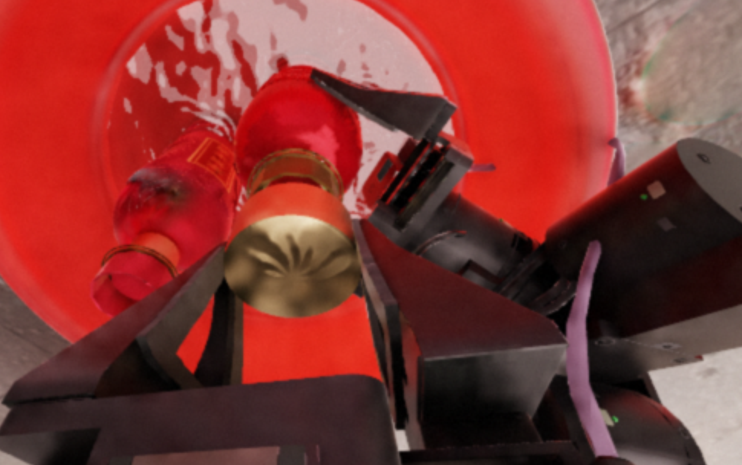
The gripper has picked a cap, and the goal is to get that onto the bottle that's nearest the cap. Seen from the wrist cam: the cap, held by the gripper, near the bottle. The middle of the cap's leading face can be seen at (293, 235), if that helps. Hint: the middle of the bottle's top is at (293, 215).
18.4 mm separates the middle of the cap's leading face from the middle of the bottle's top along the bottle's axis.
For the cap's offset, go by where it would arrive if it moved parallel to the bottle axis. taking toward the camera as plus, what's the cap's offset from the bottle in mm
+2.0 mm
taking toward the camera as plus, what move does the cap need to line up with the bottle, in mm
-2.0 mm
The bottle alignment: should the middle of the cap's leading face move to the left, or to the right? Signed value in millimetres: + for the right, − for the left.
-0.6
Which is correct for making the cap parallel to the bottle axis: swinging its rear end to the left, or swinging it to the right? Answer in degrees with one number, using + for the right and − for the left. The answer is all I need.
0
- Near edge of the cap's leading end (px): (296, 182)
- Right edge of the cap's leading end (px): (353, 238)
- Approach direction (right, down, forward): [0.04, -0.57, 0.82]
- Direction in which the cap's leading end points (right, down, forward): [0.03, -0.61, 0.79]
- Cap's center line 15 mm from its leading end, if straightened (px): (292, 258)
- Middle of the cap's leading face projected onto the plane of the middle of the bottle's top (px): (295, 212)
